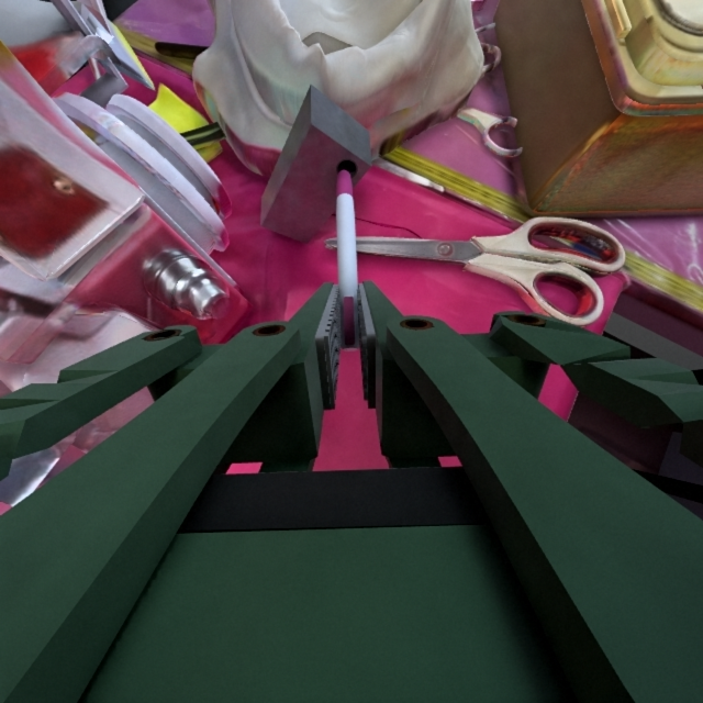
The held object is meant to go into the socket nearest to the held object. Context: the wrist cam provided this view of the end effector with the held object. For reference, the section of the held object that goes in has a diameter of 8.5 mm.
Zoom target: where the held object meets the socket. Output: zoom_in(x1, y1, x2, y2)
zoom_in(280, 130, 390, 240)
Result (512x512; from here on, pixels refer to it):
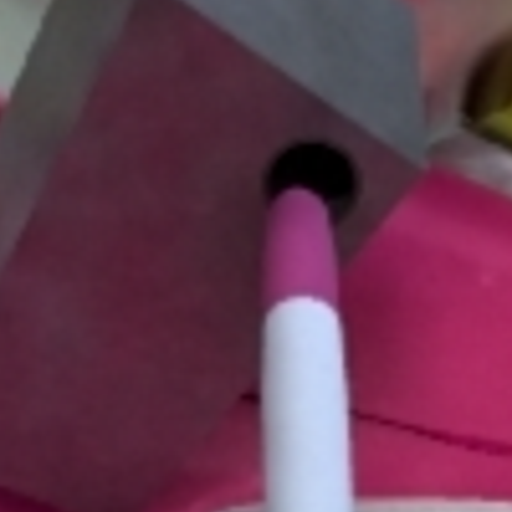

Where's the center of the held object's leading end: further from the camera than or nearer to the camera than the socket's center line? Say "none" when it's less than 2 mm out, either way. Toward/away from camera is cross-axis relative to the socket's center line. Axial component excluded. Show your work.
Leading end at (297, 204), socket at (311, 186)
Gap along the axis ≈ 2.7 mm
Pushed straight in, it lands at (296, 185)
Its miss has a component of 2.0 px nearer to the camera
Scale that way ≈ 8.26 px/mm
Offset = 2.0 / 8.26 = 0.2 mm
So: none
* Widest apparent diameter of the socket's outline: 89 px
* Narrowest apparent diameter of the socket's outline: 83 px
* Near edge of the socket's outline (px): (310, 142)
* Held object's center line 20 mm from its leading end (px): (302, 353)
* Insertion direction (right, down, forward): [-0.04, -0.98, 0.21]
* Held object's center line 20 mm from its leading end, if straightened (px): (303, 353)
